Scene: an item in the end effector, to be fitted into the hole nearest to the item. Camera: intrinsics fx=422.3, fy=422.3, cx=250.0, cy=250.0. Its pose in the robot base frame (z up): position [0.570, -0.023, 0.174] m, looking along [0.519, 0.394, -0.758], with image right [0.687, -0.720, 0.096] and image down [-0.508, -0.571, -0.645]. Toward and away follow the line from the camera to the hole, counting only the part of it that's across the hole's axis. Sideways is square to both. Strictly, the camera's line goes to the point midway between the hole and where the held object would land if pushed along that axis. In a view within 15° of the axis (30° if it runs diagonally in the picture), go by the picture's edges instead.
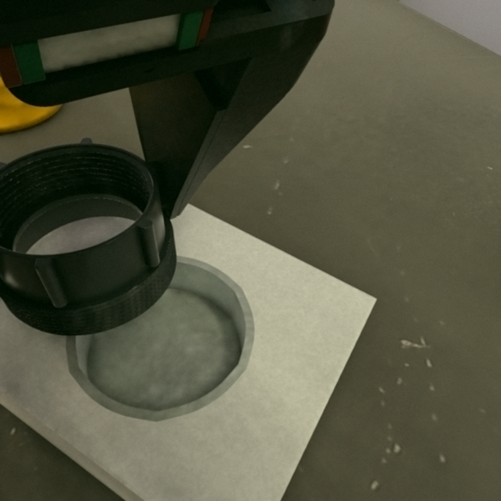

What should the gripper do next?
Tilt the item's upper end 2.0 deg to the right and 3.6 deg nearer to the camera, pivoting on its bottom. Shift the item 18.1 mm to the right and 21.0 mm nearer to the camera. Then push it straight in.
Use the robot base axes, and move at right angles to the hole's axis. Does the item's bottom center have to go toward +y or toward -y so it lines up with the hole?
-y
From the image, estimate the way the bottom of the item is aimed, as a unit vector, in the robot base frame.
[0.00, -0.07, -1.00]
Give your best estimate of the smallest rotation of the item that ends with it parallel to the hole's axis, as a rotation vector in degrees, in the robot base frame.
[4, 0, 0]
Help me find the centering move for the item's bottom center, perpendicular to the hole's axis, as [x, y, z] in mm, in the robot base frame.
[6.9, -26.9, 0.0]
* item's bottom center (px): x=94, y=266
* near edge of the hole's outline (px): x=184, y=406
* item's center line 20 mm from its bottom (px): x=79, y=223
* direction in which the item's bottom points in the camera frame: [-0.04, 0.68, 0.73]
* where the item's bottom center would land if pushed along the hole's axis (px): x=101, y=290
